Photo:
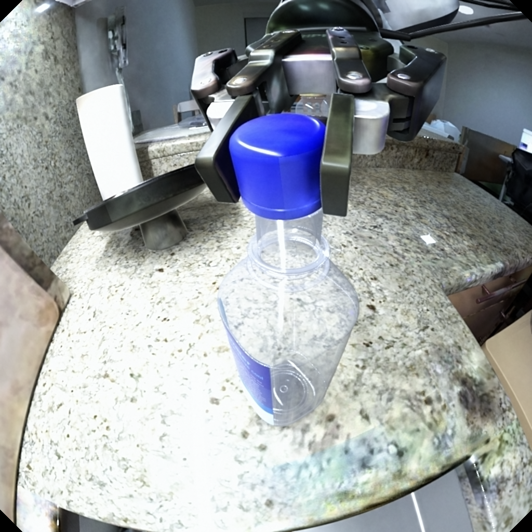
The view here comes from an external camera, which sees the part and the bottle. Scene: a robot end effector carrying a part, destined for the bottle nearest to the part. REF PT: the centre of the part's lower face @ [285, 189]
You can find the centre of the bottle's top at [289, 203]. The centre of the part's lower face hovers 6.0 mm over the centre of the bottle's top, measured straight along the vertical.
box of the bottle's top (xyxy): [254, 189, 324, 220]
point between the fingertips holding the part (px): [271, 189]
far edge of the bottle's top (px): [288, 189]
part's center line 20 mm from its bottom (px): [279, 137]
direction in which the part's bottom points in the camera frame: [0.14, 0.57, 0.81]
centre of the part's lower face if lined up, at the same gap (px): [289, 188]
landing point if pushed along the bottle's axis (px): [285, 205]

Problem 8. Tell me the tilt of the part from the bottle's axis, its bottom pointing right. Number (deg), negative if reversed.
4

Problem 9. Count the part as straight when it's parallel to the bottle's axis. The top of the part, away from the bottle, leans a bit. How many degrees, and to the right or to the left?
4° to the left

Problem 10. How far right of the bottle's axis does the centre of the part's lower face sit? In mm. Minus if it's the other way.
-1.2

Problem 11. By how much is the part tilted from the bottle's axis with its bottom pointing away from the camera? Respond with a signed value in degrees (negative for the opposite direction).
15
